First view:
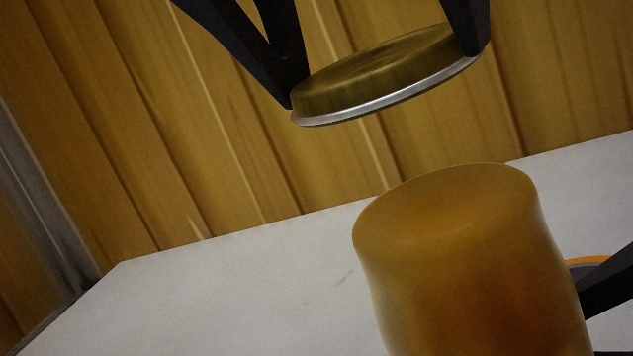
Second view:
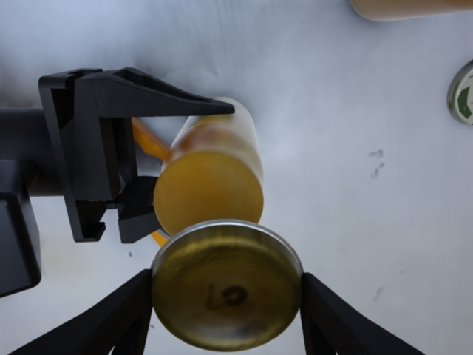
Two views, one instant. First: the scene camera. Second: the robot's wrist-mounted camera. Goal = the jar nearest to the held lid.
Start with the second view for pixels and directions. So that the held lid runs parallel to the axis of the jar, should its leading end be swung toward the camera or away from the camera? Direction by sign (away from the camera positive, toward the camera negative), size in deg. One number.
-2
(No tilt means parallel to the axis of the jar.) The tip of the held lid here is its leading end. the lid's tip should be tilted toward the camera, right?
yes
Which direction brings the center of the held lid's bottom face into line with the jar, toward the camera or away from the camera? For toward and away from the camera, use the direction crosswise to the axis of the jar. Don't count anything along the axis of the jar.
toward
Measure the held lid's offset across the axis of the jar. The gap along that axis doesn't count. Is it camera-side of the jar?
No.
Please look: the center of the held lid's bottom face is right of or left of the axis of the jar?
right
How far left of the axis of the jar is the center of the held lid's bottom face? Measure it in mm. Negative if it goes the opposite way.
-10.9
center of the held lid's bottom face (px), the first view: (386, 86)
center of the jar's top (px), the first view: (434, 197)
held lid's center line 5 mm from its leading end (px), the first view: (380, 70)
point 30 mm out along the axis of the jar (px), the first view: (400, 96)
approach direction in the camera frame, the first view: [0.36, 0.89, 0.27]
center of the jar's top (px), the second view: (208, 208)
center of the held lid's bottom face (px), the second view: (227, 282)
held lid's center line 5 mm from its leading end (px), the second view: (226, 292)
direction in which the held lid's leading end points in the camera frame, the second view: [-0.01, -0.39, 0.92]
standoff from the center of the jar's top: 30.8 mm
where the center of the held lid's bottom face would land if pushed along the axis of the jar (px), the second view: (228, 235)
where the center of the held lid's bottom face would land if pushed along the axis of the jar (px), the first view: (419, 180)
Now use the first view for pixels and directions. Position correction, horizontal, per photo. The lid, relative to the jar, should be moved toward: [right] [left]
Right
